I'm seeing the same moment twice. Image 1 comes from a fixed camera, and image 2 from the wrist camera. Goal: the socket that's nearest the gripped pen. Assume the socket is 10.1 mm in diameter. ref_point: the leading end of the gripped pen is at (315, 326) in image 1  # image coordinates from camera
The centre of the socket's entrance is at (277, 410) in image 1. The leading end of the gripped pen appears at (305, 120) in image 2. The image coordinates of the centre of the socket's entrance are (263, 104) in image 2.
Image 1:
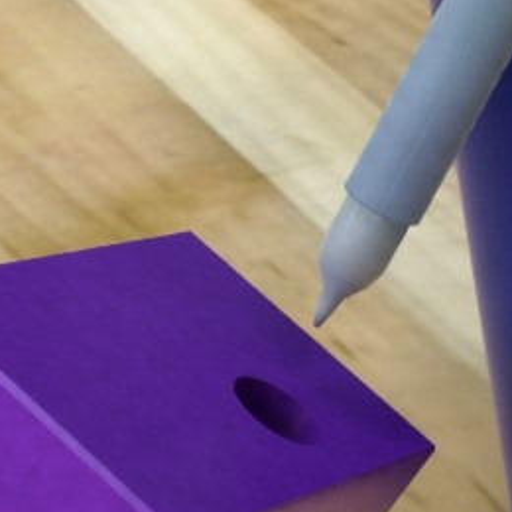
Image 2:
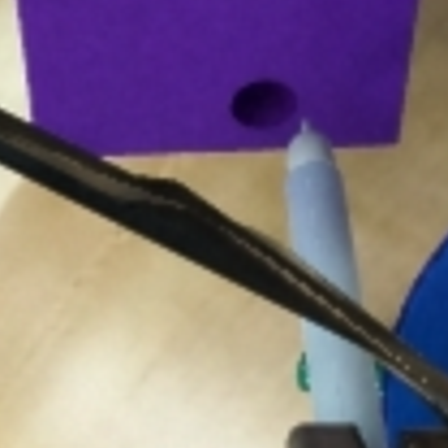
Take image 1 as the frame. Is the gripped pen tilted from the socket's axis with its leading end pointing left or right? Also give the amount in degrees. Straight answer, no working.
right, 7.0°
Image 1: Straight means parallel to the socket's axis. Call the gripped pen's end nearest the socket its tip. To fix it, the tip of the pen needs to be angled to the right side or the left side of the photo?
It needs to be angled to the left side.
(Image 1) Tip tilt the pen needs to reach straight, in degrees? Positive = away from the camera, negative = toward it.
+2.1°
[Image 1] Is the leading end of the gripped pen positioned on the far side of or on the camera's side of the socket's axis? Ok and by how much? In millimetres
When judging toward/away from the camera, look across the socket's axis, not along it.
far side, 6.2 mm
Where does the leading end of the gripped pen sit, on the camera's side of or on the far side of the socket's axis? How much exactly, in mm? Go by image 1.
far side, 6.2 mm
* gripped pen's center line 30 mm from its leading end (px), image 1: (461, 57)
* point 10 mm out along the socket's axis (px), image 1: (334, 331)
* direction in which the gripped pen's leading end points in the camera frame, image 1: [-0.42, 0.83, 0.36]
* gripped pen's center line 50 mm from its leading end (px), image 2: (342, 375)
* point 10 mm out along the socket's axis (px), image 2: (268, 153)
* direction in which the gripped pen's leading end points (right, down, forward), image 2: [0.02, -0.71, 0.71]
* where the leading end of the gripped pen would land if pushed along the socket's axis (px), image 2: (301, 86)
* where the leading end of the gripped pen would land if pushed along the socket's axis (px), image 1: (276, 380)
